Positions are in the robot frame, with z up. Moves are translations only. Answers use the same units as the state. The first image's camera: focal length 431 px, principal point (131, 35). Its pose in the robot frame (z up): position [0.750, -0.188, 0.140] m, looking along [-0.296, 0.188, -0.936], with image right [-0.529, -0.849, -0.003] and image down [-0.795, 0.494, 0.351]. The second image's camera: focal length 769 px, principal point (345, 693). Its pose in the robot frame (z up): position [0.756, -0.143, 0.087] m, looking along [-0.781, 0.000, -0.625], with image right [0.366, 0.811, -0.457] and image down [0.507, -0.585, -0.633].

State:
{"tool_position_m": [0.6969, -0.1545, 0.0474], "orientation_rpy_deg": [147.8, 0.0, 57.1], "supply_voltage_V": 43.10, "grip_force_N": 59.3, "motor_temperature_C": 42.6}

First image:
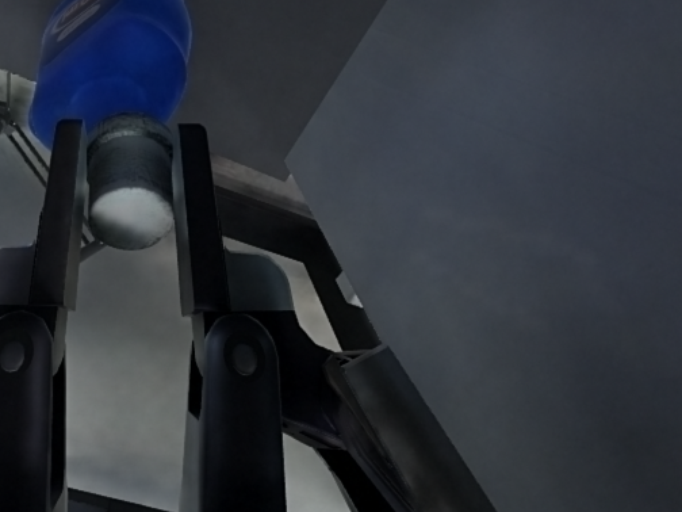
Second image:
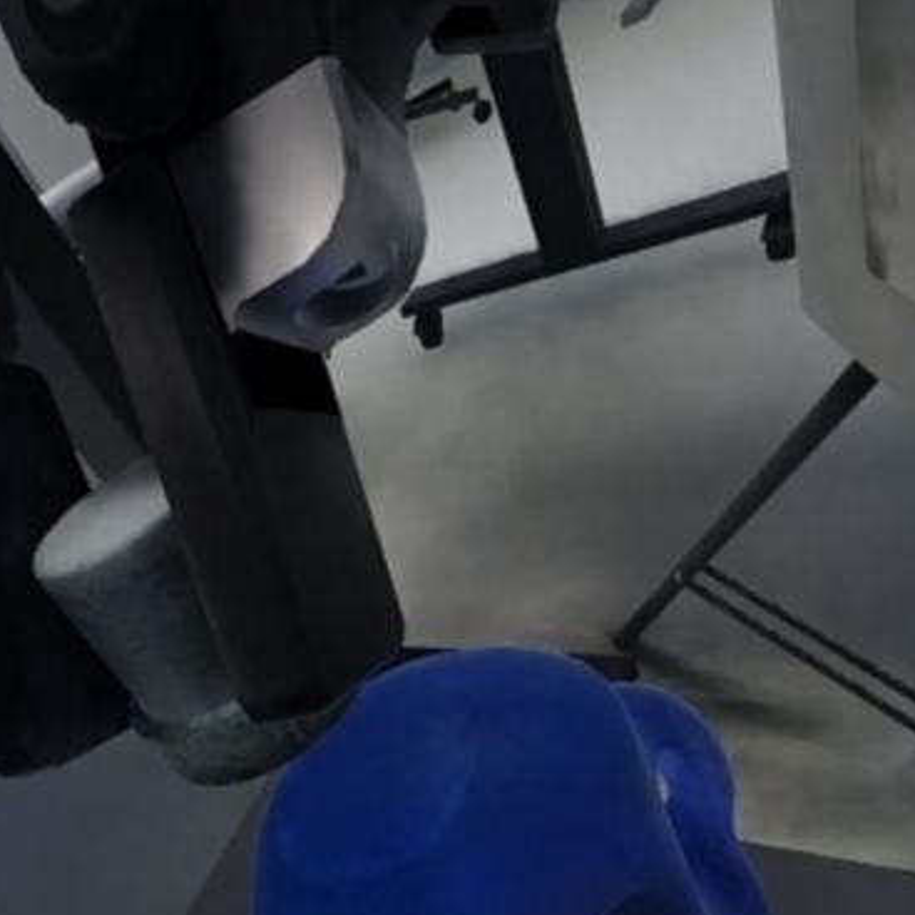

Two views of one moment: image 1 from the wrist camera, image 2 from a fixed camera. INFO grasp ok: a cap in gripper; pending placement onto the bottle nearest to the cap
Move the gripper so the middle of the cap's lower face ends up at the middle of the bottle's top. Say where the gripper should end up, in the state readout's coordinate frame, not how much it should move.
[0.7020, -0.1466, 0.0388]
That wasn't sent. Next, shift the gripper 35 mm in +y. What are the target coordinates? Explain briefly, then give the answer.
Now at [0.6969, -0.1545, 0.0474]
Move by [0.0000, 0.0350, 0.0000]
x: 0.6969 + 0.0000 = 0.6969
y: -0.1545 + 0.0350 = -0.1195
z: 0.0474 + 0.0000 = 0.0474
=> [0.6969, -0.1195, 0.0474]
